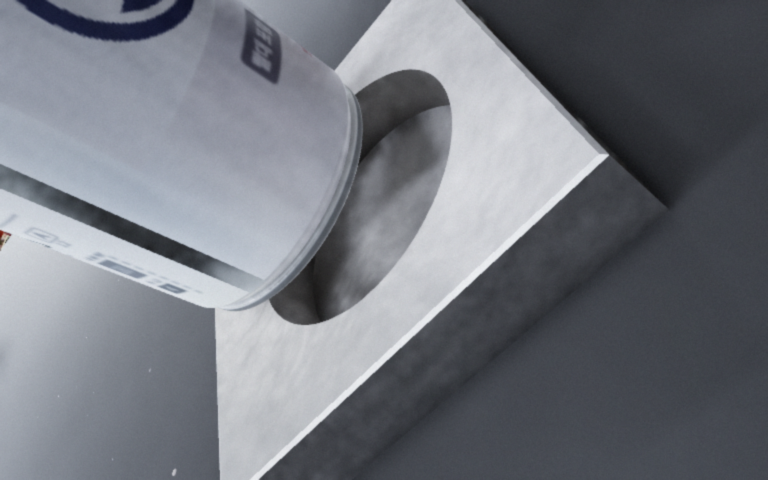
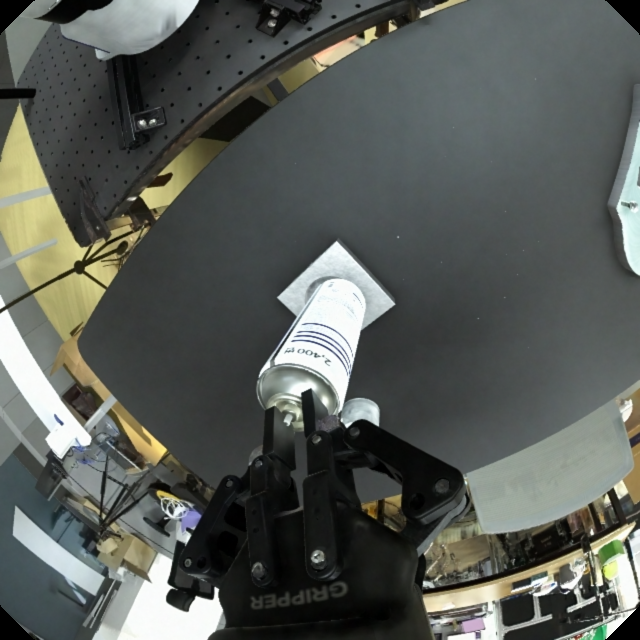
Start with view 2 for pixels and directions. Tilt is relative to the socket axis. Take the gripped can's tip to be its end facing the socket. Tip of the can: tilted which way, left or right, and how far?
4° to the right

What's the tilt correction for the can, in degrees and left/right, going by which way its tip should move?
4° left

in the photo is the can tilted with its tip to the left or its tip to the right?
right

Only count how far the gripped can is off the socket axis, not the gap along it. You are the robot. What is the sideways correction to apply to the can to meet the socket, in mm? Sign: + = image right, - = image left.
-9 mm

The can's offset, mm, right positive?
9 mm

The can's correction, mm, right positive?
-9 mm

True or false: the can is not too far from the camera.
True

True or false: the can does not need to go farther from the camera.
False

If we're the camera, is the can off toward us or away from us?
toward us
